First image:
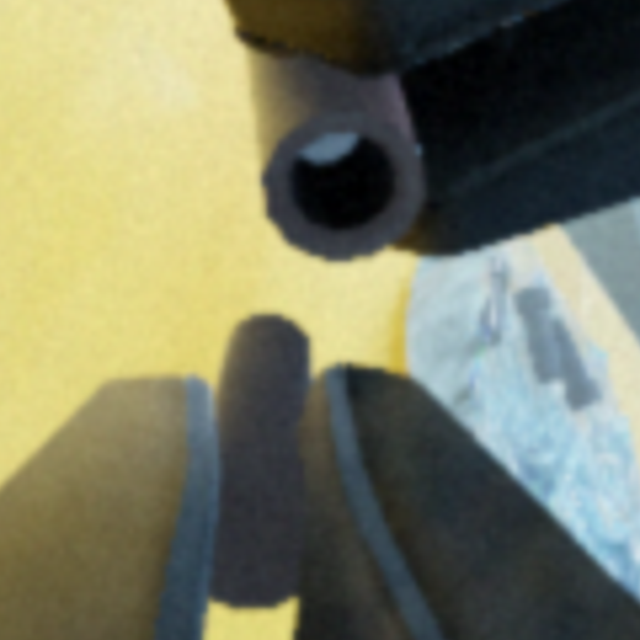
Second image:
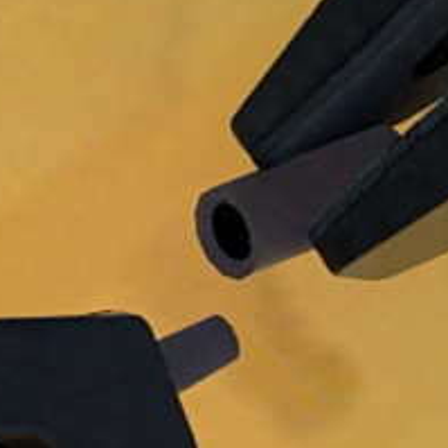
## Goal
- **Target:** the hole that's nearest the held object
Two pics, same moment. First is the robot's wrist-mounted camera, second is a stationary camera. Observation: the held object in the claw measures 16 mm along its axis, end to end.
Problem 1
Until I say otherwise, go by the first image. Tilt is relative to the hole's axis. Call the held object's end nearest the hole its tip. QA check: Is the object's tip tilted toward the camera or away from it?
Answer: The tip is tilted 5° toward the camera.
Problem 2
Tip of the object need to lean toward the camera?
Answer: No
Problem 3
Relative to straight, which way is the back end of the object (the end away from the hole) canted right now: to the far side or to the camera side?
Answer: Far side
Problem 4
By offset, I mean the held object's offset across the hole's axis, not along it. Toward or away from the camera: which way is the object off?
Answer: Away from the camera
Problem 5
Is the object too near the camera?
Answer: No
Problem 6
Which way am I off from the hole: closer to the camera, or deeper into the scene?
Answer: Deeper into the scene.
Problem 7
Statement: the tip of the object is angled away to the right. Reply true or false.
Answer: true
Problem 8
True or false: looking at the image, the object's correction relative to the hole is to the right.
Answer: True
